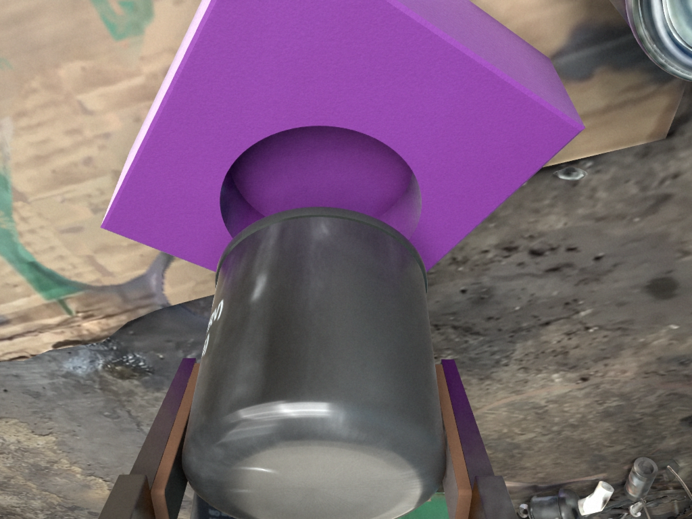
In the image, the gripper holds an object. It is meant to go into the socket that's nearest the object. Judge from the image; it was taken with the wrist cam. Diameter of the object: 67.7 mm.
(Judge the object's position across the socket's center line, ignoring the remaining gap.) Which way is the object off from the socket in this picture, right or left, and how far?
Right, 0.6 mm
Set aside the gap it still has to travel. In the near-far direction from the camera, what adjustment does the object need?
Move it nearer the camera.
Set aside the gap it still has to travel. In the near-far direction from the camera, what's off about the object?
It's too far from the camera.
